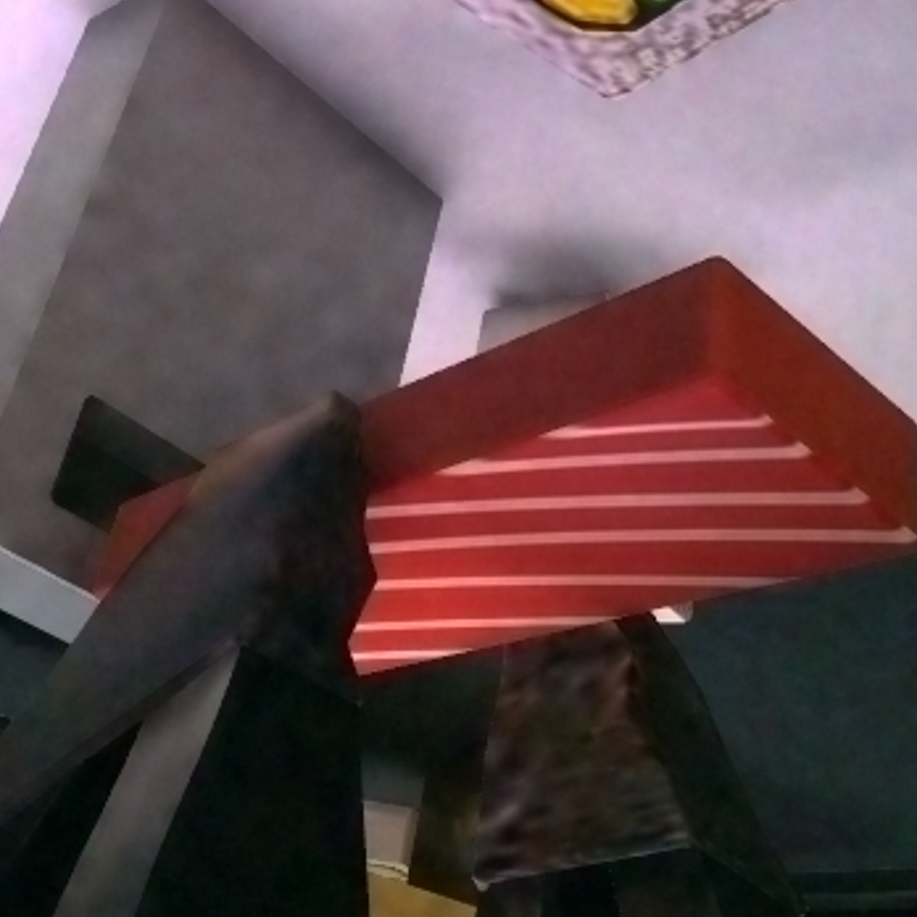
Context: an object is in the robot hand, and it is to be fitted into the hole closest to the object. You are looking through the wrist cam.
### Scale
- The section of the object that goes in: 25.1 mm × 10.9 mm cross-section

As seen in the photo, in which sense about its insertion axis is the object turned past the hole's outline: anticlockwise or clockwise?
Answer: clockwise
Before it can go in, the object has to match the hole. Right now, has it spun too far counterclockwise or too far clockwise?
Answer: clockwise
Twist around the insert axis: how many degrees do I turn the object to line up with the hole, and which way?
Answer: 2.2°, counterclockwise
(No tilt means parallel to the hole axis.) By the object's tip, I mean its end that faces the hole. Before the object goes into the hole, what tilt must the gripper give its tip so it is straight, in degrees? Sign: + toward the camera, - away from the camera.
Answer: +2.2°
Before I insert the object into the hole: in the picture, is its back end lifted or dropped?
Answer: Lifted
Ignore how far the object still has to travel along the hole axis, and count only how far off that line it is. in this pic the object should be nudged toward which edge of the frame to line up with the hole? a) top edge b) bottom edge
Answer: a
